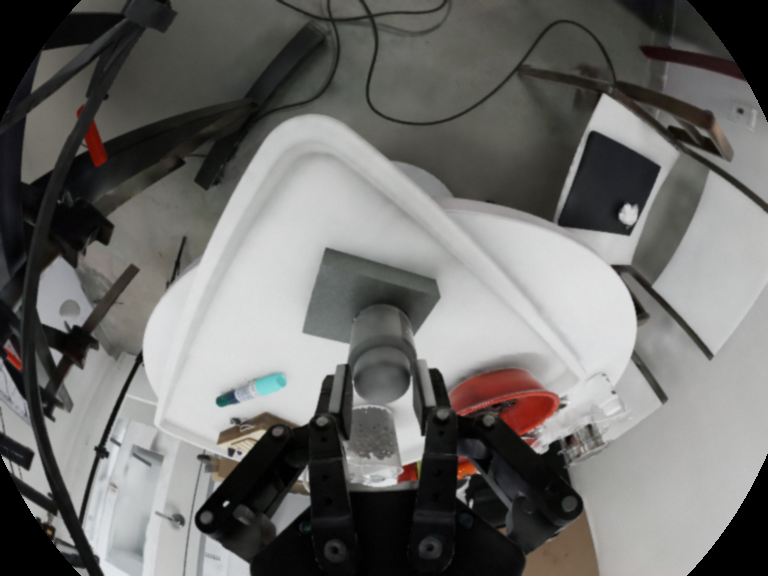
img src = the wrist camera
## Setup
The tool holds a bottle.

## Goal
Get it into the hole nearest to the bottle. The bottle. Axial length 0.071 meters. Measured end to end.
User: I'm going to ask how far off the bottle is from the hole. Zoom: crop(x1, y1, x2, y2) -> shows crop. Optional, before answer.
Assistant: crop(310, 220, 490, 400)
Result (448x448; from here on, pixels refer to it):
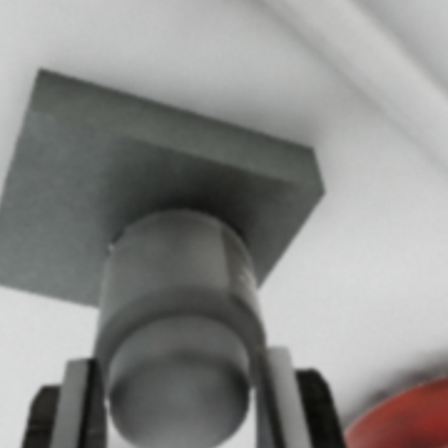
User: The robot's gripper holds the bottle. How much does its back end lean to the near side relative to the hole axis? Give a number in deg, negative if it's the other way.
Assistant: +24
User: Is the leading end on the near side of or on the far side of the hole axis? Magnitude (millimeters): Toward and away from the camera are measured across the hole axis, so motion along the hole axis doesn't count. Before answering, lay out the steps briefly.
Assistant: Leading end at (177, 271), hole at (178, 259)
Gap along the axis ≈ 7.9 mm
Pushed straight in, it lands at (177, 252)
Its miss has a component of 7.2 px to the near side
Scale that way ≈ 2.17 px/mm
Offset = 7.2 / 2.17 = 3.3 mm
Final answer: 3.3 mm to the near side
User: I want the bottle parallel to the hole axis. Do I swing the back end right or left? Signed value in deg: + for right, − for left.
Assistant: +1
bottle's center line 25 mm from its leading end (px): (178, 309)
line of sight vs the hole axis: 47°
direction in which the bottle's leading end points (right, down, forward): [-0.01, -0.27, 0.96]
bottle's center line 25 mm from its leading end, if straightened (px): (181, 337)
